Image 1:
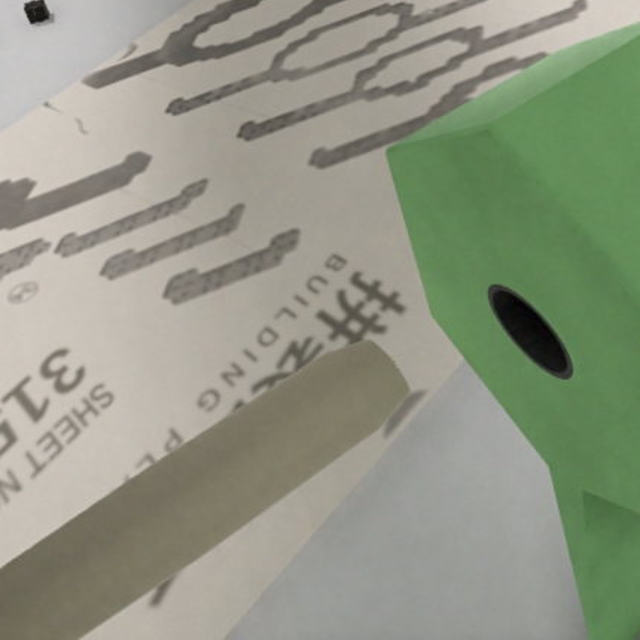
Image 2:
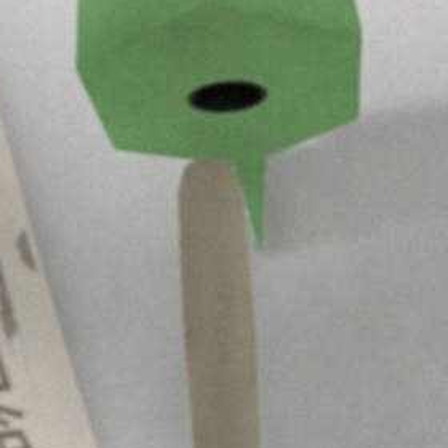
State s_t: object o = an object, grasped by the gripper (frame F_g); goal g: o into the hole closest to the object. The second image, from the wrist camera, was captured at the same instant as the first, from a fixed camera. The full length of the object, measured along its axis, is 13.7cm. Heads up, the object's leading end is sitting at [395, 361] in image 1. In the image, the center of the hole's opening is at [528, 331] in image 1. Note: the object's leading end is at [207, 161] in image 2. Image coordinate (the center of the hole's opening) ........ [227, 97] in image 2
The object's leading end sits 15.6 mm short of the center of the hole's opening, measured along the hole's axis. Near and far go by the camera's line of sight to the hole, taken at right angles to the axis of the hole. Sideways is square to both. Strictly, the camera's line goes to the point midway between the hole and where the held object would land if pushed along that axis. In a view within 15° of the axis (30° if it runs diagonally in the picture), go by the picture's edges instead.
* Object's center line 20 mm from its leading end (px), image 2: [215, 267]

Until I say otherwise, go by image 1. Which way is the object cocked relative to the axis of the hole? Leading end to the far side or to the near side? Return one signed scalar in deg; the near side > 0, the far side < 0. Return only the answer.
1
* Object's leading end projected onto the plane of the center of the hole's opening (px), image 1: [500, 289]
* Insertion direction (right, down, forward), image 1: [0.78, -0.49, 0.39]
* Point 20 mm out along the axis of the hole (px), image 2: [236, 190]

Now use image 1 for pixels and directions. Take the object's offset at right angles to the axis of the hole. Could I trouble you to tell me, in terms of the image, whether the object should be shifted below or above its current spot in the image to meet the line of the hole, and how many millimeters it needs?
Below, 6 mm

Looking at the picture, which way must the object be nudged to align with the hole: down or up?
Down
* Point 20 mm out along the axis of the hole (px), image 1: [392, 427]
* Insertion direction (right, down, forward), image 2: [-0.06, -0.89, 0.46]
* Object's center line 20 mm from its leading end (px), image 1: [241, 466]
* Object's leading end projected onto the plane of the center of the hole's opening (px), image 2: [202, 88]

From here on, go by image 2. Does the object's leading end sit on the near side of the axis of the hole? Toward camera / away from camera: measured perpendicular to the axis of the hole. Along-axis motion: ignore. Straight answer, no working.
Yes
